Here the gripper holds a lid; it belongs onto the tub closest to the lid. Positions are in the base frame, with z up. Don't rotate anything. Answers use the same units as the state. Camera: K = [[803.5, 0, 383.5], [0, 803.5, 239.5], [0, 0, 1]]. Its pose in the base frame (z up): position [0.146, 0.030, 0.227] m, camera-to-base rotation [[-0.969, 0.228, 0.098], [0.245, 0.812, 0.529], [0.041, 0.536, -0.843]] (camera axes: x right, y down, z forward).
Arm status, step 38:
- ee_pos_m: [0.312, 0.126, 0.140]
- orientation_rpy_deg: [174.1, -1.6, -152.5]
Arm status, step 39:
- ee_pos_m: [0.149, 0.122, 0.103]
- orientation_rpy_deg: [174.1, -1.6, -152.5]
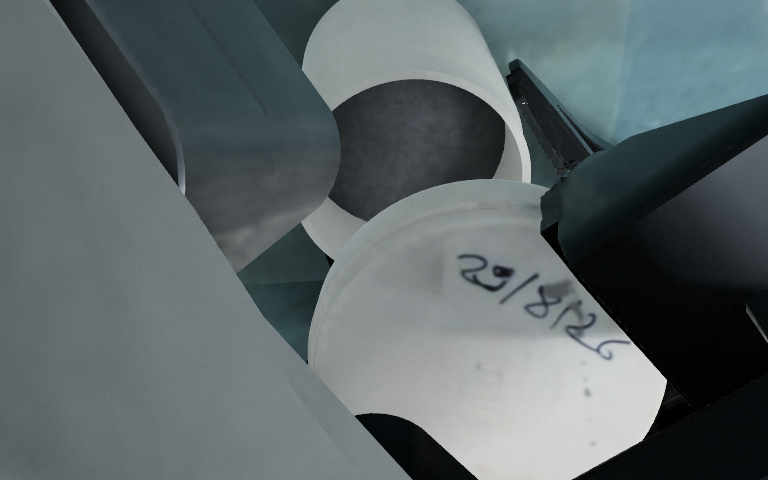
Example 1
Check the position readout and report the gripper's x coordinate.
0.149
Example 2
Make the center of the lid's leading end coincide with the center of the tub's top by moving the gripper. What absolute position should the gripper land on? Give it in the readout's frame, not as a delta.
[0.157, 0.110, 0.063]
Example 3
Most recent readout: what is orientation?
[174.1, -1.6, -152.5]
